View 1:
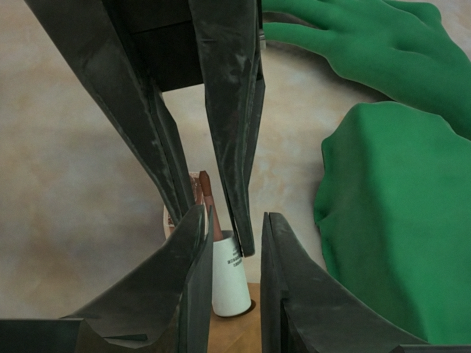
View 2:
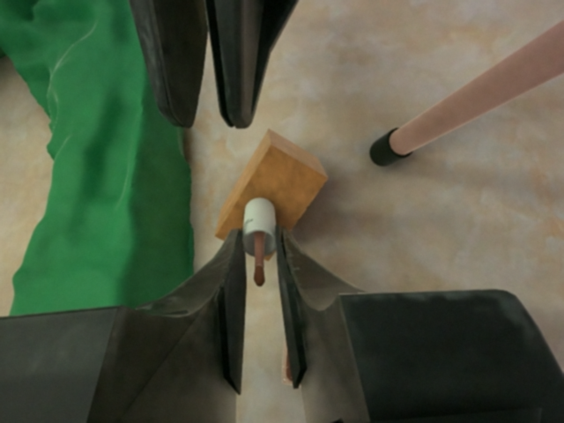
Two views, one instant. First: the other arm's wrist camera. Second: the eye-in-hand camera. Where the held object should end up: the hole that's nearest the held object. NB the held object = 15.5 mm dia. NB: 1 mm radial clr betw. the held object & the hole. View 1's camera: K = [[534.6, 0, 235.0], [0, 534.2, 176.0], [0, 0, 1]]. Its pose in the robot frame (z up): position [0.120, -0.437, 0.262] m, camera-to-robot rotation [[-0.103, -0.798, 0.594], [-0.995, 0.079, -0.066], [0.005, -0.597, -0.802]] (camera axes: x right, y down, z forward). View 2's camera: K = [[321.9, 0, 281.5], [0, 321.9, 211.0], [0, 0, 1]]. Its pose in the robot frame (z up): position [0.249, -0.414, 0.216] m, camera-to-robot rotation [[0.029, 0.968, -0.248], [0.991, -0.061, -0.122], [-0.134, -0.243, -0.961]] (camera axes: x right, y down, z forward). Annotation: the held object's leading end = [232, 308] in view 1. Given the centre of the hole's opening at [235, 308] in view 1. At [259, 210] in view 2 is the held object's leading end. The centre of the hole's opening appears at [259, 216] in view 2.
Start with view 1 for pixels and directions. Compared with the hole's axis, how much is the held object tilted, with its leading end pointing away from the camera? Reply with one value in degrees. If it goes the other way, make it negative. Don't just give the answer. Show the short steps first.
Leading end at [232, 308]
50 mm back along its center line: [207, 190]
If it were straight, that would be at [205, 191]
The difference has a component of 0.2 px away from the camera
At about 0.54 px/mm, that's 0.2 / 0.54 = 0.4 mm
Its back end leans asin(0.4 / 50) = 0° that way
=> 0

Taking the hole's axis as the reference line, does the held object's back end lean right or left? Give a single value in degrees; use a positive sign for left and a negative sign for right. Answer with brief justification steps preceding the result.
Leading end at [232, 308]
50 mm back along its center line: [207, 190]
If it were straight, that would be at [205, 191]
The difference has a component of 1.6 px right
At about 2.57 px/mm, that's 1.6 / 2.57 = 0.6 mm
Its back end leans asin(0.6 / 50) = 1° that way, so its leading end points left
=> -1

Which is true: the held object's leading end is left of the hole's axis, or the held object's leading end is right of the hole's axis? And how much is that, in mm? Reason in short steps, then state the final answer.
Leading end at [232, 308], hole at [235, 308]
Gap along the axis ≈ 2.2 mm
Pushed straight in, it lands at [233, 313]
Its miss has a component of 2.8 px left
Scale that way ≈ 2.43 px/mm
Offset = 2.8 / 2.43 = 1.2 mm
=> left, 1.2 mm

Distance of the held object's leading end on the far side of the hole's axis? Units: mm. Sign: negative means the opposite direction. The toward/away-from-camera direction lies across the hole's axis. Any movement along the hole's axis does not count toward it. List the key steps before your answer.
View 1: leading end at [232, 308], hole at [235, 308]
View 2: leading end at [259, 210], hole at [259, 216]
Let g be the gap along the axis, d the offset away from view 1's camera, and s the offset to the right in view 1
s ≈ -1.1 mm
In view 1 it looks 0.2 mm out along the axis: 0.91 g + 0.42 d = 0.2
In view 2 it looks -2.9 mm out along the axis: 0.47 g + 0.87 d + 0.14 s = -2.9
Solving: g = 2.2 mm, d = -4.4 mm
=> -4.4
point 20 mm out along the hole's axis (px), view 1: [225, 263]
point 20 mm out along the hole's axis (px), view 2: [259, 235]
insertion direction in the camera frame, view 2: [-0.07, -0.46, 0.88]
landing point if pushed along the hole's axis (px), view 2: [259, 208]
